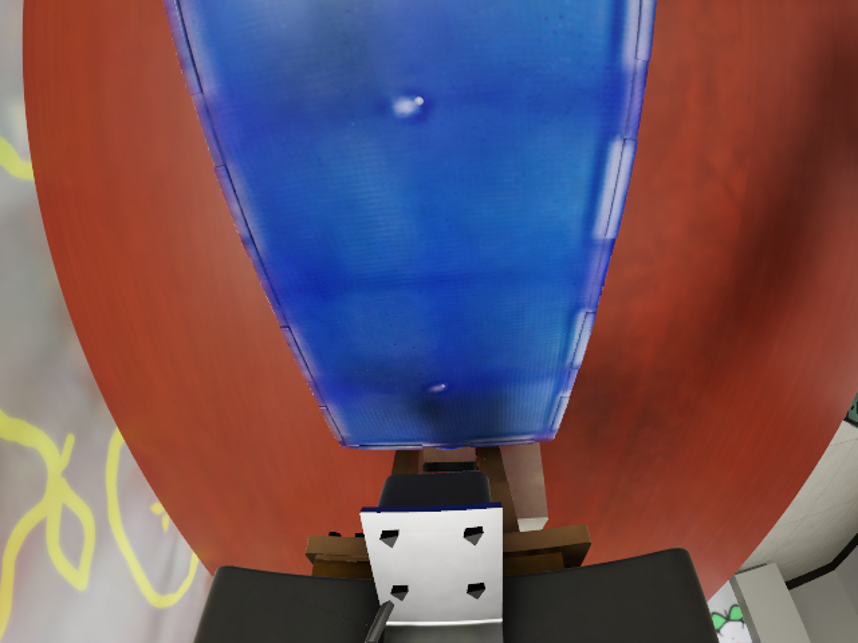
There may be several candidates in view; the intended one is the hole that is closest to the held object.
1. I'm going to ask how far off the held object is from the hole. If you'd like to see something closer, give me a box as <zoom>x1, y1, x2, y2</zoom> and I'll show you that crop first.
<zoom>360, 320, 560, 520</zoom>
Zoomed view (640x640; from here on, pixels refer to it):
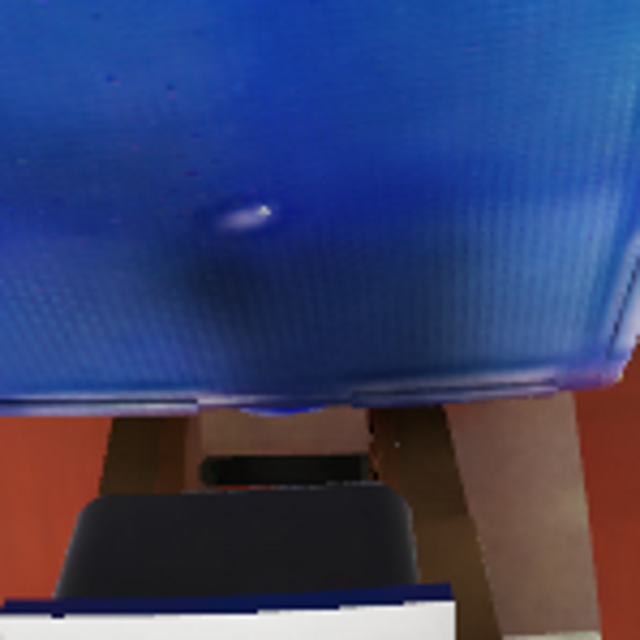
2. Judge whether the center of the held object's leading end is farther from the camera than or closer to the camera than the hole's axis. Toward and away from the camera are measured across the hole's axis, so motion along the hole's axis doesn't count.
Farther
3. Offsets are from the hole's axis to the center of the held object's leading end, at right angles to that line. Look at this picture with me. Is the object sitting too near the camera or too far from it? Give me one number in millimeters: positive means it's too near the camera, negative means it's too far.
-2 mm
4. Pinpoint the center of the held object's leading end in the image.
(284, 406)
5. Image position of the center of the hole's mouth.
(289, 470)
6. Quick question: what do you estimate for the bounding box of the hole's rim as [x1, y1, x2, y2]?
[210, 454, 369, 485]
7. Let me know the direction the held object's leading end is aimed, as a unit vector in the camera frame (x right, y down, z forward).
[0.07, 0.69, 0.72]
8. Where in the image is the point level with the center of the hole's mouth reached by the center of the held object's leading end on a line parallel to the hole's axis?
(288, 459)
